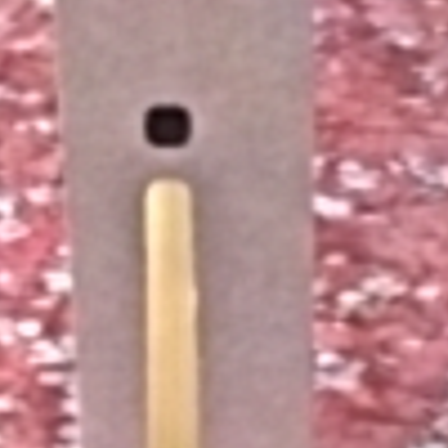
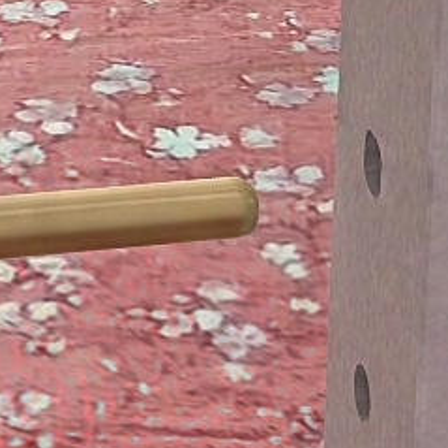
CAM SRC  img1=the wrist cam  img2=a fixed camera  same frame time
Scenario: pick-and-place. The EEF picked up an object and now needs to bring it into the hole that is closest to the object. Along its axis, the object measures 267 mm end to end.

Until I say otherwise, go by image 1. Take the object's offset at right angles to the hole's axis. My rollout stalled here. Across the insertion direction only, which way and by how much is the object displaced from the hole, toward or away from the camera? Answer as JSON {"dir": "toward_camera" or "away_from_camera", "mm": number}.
{"dir": "away_from_camera", "mm": 4}
